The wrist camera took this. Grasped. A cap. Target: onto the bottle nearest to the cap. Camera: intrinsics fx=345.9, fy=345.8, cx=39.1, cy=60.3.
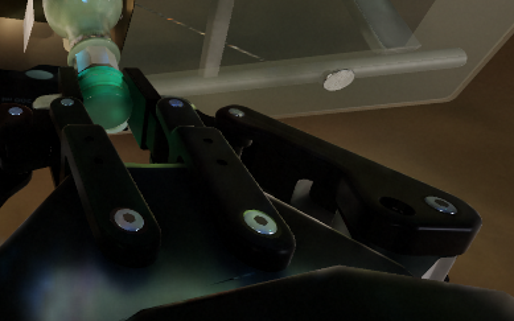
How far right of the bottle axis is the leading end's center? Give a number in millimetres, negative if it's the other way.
-0.4
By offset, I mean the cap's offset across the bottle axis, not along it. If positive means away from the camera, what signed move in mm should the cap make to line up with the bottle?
-1.7 mm
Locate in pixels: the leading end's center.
[98, 86]
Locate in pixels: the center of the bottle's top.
[98, 79]
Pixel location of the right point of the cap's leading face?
[126, 81]
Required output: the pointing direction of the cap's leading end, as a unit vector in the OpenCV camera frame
[-0.01, -0.65, 0.76]
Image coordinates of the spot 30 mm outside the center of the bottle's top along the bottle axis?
[108, 129]
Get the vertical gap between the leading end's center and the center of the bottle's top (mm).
3.0
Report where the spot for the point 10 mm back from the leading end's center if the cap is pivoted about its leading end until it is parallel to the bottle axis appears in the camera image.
[101, 101]
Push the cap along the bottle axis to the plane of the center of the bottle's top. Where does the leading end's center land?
[97, 81]
